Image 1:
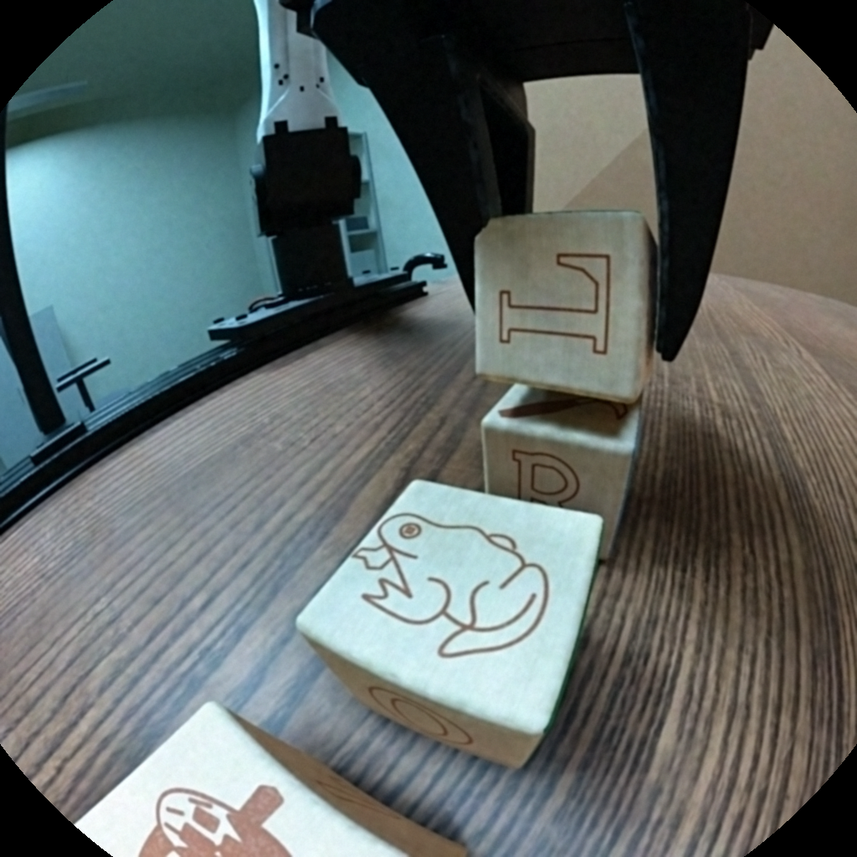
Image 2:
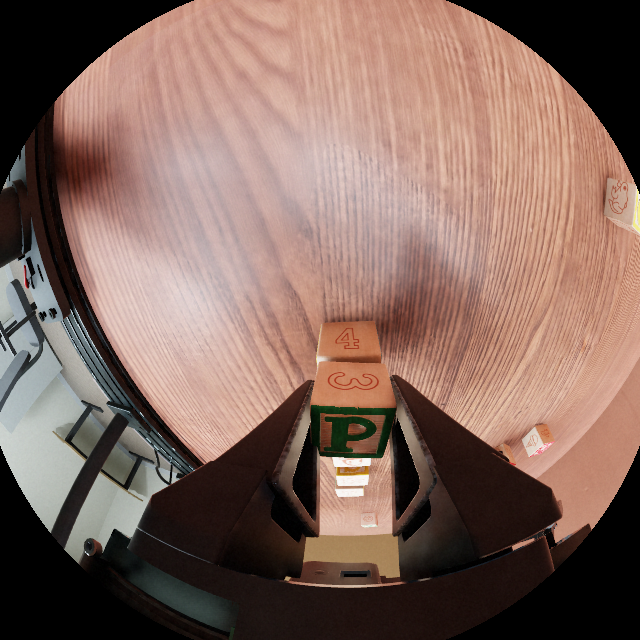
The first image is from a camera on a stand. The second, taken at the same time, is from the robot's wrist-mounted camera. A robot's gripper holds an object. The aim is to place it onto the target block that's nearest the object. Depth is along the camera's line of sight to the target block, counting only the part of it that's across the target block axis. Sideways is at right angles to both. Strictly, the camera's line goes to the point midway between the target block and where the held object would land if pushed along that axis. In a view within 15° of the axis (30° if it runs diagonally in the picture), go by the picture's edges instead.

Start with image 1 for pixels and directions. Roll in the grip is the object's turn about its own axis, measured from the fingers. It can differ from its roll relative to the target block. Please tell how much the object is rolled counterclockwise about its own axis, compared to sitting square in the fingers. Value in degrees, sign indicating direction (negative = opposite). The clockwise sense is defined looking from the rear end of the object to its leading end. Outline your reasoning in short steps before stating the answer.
Across its leading end, its midline runs from (508, 366) to (645, 388)
Square in the fingers, that would run from (505, 368) to (645, 386)
So it's rolled about 6° clockwise
Answer: -6

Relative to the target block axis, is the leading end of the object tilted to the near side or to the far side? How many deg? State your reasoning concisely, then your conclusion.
If it were straight, the object would be seen about 68° from end-on
It's seen about 78° from end-on
Its rear end leans 78 - 68 = 10° to the far side, so its leading end points to the near side
Answer: 10 degrees to the near side

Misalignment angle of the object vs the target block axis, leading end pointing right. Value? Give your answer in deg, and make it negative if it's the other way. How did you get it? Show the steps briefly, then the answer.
Leading end at (573, 376)
20 mm back along its center line: (577, 276)
If it were straight, that would be at (573, 276)
The difference has a component of 3.8 px right
At about 5.19 px/mm, that's 3.8 / 5.19 = 0.7 mm
Its rear end leans asin(0.7 / 20) = 2° that way, so its leading end points left
Answer: -2

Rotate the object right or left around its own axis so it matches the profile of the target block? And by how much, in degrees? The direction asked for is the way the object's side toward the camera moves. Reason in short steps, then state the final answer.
Across its leading end, its midline runs from (508, 366) to (645, 388)
Matched to the target block, that would run from (506, 367) to (645, 386)
So it's rolled about 5° left
Answer: 5 degrees right
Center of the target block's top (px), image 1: (572, 398)
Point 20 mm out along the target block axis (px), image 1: (574, 302)
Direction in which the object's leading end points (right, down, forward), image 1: [0.03, 0.94, 0.35]
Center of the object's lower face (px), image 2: (350, 388)
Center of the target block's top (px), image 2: (349, 380)
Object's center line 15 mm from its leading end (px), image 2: (350, 410)
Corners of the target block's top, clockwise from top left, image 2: (315, 357), (382, 355), (378, 398), (321, 400)
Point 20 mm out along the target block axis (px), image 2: (350, 413)
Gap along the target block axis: 5.1 mm
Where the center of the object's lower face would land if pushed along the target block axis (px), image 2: (350, 380)
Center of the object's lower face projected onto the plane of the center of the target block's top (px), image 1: (572, 398)
